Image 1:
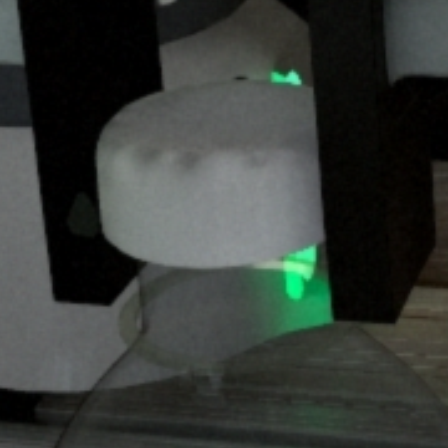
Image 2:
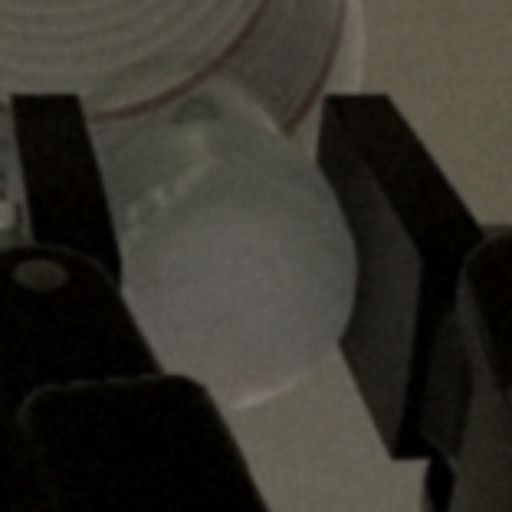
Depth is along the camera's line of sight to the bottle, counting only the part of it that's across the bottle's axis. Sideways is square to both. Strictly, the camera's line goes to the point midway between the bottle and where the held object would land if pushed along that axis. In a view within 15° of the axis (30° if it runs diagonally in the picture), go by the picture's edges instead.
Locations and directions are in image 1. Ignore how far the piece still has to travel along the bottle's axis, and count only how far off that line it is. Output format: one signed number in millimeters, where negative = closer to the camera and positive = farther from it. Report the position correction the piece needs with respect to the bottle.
1.9
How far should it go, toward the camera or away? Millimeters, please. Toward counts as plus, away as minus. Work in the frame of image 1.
-1.9 mm
